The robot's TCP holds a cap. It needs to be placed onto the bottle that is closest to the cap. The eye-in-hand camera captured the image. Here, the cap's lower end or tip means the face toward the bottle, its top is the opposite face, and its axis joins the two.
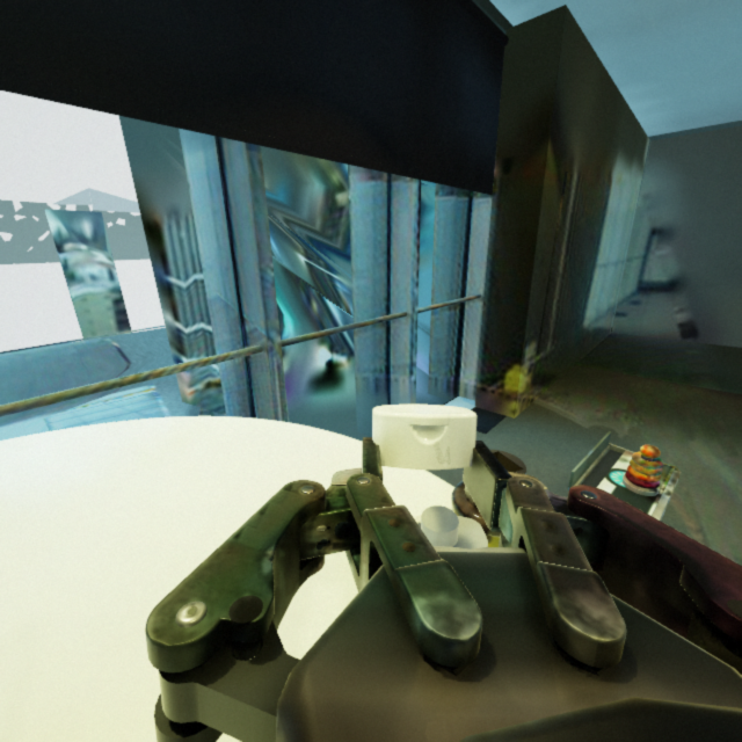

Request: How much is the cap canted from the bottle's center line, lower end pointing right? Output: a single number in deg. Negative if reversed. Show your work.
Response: Lower end at (422,459)
20 mm back along its center line: (423,416)
If it were straight, that would be at (422,420)
The difference has a component of 0.2 px right
At about 2.25 px/mm, that's 0.2 / 2.25 = 0.1 mm
Its top leans asin(0.1 / 20) = 0° that way
Answer: 0
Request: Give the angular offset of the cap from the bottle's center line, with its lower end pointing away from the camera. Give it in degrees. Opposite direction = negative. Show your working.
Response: If it were straight, the cap would be seen about 57° from end-on
It's seen about 73° from end-on
Its top leans 73 - 57 = 16° away from the camera, so its lower end points toward the camera
Answer: -16
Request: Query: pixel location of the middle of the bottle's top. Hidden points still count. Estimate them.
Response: (439,518)
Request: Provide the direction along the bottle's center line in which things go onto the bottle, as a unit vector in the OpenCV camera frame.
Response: [0.03, 0.95, 0.32]
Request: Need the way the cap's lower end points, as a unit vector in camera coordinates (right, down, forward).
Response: [-0.02, 1.00, 0.06]
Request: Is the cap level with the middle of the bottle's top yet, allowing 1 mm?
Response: No
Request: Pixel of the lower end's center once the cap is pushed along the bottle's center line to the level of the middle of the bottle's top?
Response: (421,516)
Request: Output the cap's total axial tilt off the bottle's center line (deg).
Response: 16 degrees
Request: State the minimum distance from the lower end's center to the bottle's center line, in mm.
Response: 9.0 mm
